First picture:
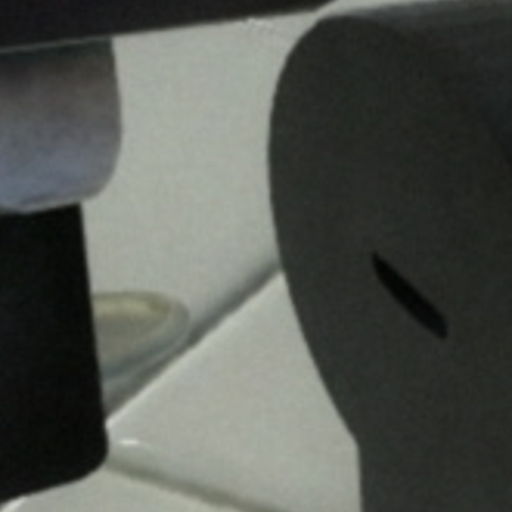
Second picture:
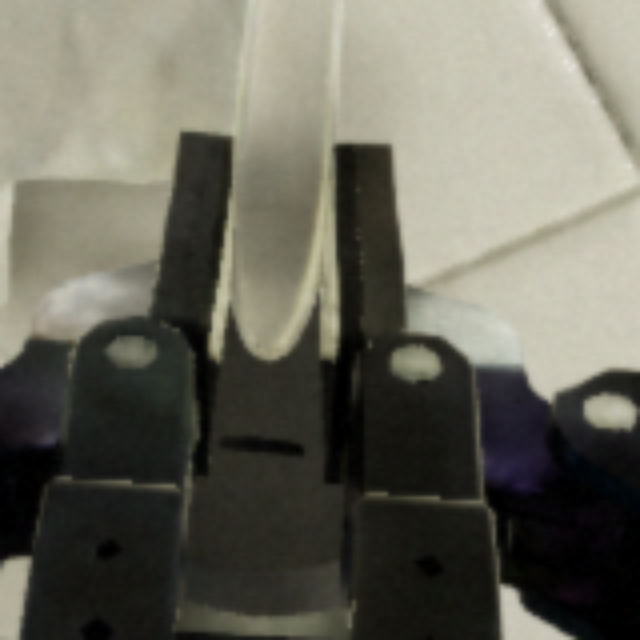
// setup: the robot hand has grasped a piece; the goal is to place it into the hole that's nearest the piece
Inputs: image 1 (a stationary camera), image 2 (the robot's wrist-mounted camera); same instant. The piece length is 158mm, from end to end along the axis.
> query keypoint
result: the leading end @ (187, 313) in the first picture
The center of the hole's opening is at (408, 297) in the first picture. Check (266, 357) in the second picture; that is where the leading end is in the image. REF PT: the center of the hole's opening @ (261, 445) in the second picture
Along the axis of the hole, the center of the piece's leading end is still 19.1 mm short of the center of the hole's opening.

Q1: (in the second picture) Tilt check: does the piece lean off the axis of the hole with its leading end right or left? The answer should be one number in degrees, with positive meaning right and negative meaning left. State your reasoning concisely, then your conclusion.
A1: Leading end at (266, 357)
30 mm back along its center line: (282, 158)
If it were straight, that would be at (278, 161)
The difference has a component of 3.3 px right
At about 8.58 px/mm, that's 3.3 / 8.58 = 0.4 mm
Its back end leans asin(0.4 / 30) = 1° that way, so its leading end points left
So: -1
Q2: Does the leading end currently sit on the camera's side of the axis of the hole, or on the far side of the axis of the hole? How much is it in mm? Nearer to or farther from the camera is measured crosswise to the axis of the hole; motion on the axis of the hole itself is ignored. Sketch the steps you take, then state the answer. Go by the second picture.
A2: The second picture: leading end at (266, 357), hole at (261, 445)
The first picture: leading end at (187, 313), hole at (408, 297)
Let g be the gap along the axis, d the offset away from the second picture's camera, and s the offset to the right in the second picture
s ≈ -0.1 mm
In the second picture it looks 11.2 mm out along the axis: 0.73 g + 0.68 d = 11.2
In the first picture it looks -3.1 mm across the axis (down is positive): 0.79 d - 0.62 s = -3.1
Solving: g = 19.1 mm, d = -4.0 mm
So: Camera's side, 4.0 mm
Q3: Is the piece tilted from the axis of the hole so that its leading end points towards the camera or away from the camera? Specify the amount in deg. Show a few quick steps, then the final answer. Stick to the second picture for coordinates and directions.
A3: If it were straight, the piece would be seen about 50° from end-on
It's seen about 51° from end-on
Its back end leans 51 - 50 = 1° away from the camera, so its leading end points towards the camera
So: Towards, 1 degree
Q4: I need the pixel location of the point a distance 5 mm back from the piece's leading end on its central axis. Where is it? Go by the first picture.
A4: (120, 330)
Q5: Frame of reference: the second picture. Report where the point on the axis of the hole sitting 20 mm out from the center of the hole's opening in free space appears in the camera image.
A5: (268, 331)
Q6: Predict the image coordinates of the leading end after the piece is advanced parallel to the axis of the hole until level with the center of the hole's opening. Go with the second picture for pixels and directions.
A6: (259, 465)
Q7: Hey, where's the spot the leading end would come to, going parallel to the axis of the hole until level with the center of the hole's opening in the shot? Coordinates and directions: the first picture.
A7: (410, 258)
